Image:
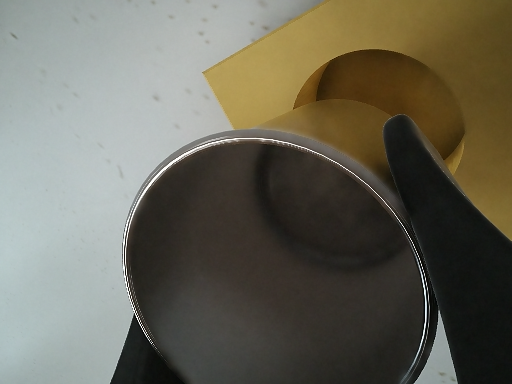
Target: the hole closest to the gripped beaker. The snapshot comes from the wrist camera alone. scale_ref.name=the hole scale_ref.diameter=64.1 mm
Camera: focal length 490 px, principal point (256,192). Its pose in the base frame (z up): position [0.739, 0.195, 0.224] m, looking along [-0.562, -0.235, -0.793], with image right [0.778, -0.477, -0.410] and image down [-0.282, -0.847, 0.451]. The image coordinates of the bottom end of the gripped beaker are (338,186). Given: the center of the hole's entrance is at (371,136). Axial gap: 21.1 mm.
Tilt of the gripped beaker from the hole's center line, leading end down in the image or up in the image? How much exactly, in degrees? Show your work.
Leading end at (338,186)
50 mm back along its center line: (300,240)
If it were straight, that would be at (288,267)
The difference has a component of 27.6 px up in the image
At about 3.0 px/mm, that's 27.6 / 3.0 = 9.2 mm
Its back end leans asin(9.2 / 50) = 11° that way, so its leading end points down in the image
Answer: Down, 11°

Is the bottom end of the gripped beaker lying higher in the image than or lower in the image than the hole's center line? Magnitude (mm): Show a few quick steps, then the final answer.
Leading end at (338,186), hole at (371,136)
Gap along the axis ≈ 21.1 mm
Pushed straight in, it lands at (353,162)
Its miss has a component of 28.4 px down in the image
Scale that way ≈ 2.41 px/mm
Offset = 28.4 / 2.41 = 11.8 mm
Answer: Lower, 11.8 mm

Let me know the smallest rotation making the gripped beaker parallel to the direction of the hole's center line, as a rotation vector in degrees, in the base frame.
[7, -8, 0]

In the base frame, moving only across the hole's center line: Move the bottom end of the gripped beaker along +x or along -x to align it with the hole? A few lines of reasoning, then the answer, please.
Move right ≈ 5.6 mm, along [0.85, -0.52, 0.00]
Move down in the image ≈ -11.8 mm, along [-0.52, -0.85, 0.00]
x: 5.6 × 0.85 + -11.8 × -0.52 = 10.9 mm
Answer: +x

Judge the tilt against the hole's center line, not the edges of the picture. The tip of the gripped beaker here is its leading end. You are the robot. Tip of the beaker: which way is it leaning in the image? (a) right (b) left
b

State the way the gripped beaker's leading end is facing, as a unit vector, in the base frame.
[-0.14, -0.13, -0.98]

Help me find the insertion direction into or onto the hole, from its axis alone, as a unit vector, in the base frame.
[0.00, 0.00, -1.00]
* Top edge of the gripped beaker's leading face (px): (349,100)
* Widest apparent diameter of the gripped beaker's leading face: 173 px
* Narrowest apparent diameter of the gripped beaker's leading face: 161 px
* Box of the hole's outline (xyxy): [290, 49, 464, 211]
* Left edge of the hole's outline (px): (290,123)
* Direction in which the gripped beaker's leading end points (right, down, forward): [0.35, -0.29, 0.89]
